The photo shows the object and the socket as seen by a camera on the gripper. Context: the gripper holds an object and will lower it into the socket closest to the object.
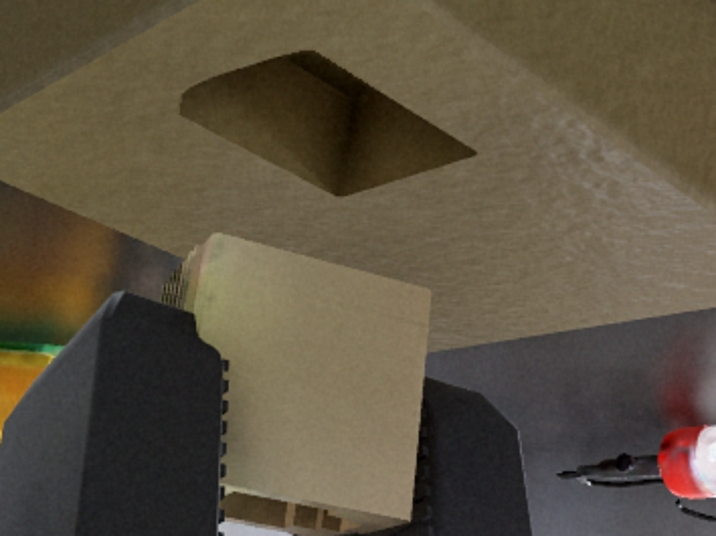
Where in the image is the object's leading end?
(289, 290)
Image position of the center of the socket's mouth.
(319, 128)
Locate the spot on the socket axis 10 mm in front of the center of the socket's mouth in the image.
(301, 252)
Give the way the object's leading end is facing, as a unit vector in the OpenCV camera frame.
[0.12, -0.93, 0.34]
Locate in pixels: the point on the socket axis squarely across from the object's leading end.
(295, 290)
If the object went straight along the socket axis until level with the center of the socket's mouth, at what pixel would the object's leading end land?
(313, 128)
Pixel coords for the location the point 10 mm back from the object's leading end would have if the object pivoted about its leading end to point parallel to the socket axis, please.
(268, 427)
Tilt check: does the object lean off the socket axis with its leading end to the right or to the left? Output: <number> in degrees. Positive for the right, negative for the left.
-1
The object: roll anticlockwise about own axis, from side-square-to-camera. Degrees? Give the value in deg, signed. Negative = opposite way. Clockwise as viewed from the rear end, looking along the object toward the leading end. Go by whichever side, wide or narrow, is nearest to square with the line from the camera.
-18
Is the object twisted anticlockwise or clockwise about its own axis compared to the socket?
anticlockwise
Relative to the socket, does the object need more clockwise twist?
Yes.
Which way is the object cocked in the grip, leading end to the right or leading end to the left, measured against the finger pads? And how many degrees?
0 deg
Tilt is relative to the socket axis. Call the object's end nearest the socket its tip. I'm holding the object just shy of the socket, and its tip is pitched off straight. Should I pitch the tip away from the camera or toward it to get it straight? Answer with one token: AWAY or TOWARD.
TOWARD
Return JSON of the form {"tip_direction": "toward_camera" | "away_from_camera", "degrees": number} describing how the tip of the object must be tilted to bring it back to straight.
{"tip_direction": "toward_camera", "degrees": 2}
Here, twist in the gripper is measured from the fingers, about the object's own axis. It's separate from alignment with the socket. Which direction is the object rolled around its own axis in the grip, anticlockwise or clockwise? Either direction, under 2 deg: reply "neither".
anticlockwise
